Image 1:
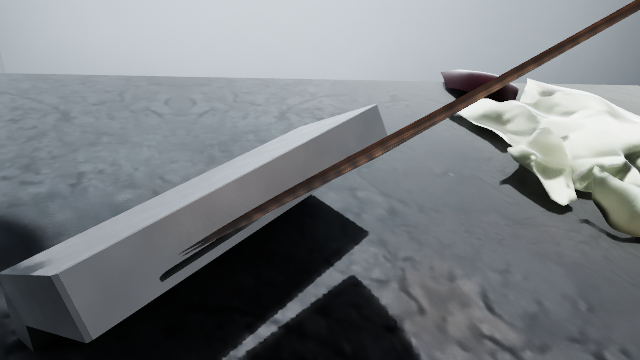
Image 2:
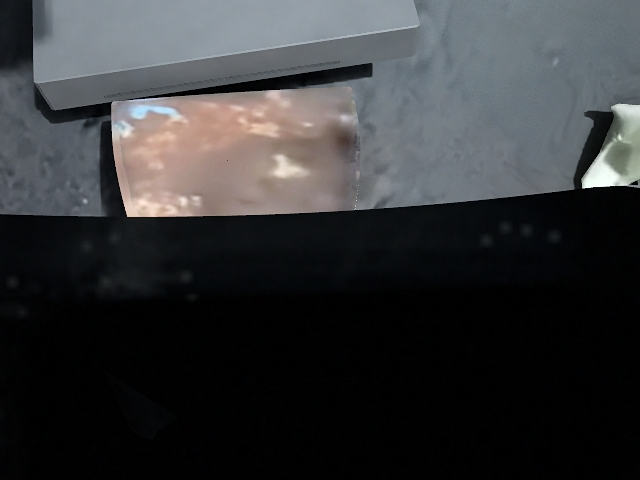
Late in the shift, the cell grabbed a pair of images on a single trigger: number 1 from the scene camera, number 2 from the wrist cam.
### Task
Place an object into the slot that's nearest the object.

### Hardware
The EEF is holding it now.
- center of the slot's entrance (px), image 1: (275, 205)
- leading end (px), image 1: (297, 196)
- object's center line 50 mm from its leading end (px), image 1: (437, 117)
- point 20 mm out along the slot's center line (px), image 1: (328, 197)
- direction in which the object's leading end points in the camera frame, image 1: [-0.58, 0.33, 0.74]
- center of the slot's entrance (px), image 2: (223, 79)
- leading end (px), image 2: (233, 93)
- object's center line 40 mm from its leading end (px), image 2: (238, 186)
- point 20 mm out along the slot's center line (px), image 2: (230, 131)
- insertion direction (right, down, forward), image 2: [-0.16, -0.91, 0.39]
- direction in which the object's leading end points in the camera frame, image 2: [-0.11, -0.79, 0.60]
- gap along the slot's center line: 6.4 mm
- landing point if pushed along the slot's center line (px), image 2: (231, 76)
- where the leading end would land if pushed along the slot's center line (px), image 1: (281, 199)

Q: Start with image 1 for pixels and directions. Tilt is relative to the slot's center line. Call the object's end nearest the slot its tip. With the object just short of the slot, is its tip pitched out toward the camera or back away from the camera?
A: Back away from the camera

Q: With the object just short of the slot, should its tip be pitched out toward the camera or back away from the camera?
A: Out toward the camera

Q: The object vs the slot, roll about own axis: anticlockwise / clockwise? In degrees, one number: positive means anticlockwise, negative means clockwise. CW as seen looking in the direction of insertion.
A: -5

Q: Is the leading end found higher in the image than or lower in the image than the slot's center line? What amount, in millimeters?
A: higher, 1.4 mm

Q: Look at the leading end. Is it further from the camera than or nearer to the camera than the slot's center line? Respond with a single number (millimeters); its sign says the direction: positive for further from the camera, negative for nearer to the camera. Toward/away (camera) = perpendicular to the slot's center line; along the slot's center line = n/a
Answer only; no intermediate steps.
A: 2.5

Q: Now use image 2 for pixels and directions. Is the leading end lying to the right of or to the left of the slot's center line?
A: right

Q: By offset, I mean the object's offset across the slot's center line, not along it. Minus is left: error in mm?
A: 2.7 mm
